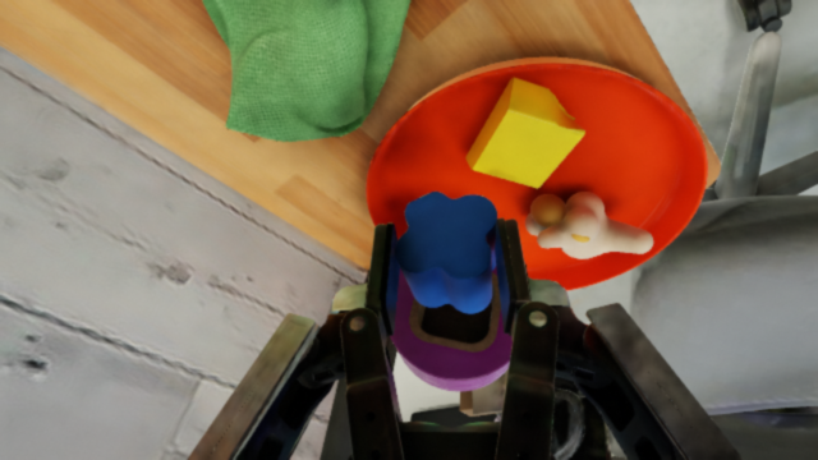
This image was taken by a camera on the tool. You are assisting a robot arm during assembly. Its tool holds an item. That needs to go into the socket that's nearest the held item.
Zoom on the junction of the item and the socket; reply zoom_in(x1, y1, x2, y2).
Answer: zoom_in(320, 180, 530, 390)
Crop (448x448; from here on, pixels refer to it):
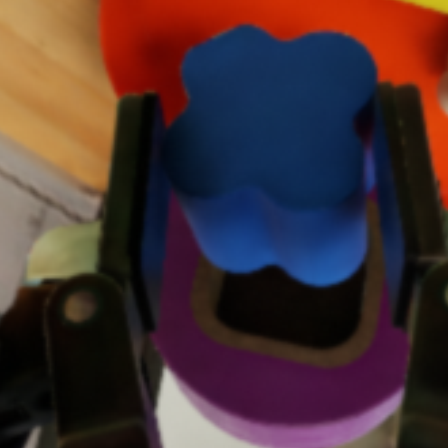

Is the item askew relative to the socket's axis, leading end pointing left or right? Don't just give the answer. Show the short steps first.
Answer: Leading end at [287, 199]
30 mm back along its center line: [274, 135]
If it were straight, that would be at [286, 136]
The difference has a component of 12.7 px left
At about 5.44 px/mm, that's 12.7 / 5.44 = 2.3 mm
Its tail end leans asin(2.3 / 30) = 4° that way, so its leading end points right
Answer: right

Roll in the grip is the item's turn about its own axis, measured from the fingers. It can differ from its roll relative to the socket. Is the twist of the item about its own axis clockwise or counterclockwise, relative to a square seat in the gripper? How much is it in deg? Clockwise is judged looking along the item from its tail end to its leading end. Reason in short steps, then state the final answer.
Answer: Across its leading end, its midline runs from [206, 188] to [372, 211]
Square in the fingers, that would run from [204, 204] to [372, 194]
So it's rolled about 12° clockwise
Answer: 12 deg clockwise

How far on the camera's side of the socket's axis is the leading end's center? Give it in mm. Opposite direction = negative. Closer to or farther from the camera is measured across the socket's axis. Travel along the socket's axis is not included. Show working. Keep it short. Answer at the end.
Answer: Leading end at [287, 199], socket at [290, 265]
Gap along the axis ≈ 32.5 mm
Pushed straight in, it lands at [288, 250]
Its miss has a component of 14.4 px away from the camera
Scale that way ≈ 3.96 px/mm
Offset = 14.4 / 3.96 = 3.6 mm
Answer: -3.6

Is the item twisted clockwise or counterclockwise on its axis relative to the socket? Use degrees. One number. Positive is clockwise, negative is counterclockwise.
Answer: -1

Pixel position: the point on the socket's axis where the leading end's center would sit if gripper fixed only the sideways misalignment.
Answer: [290, 215]
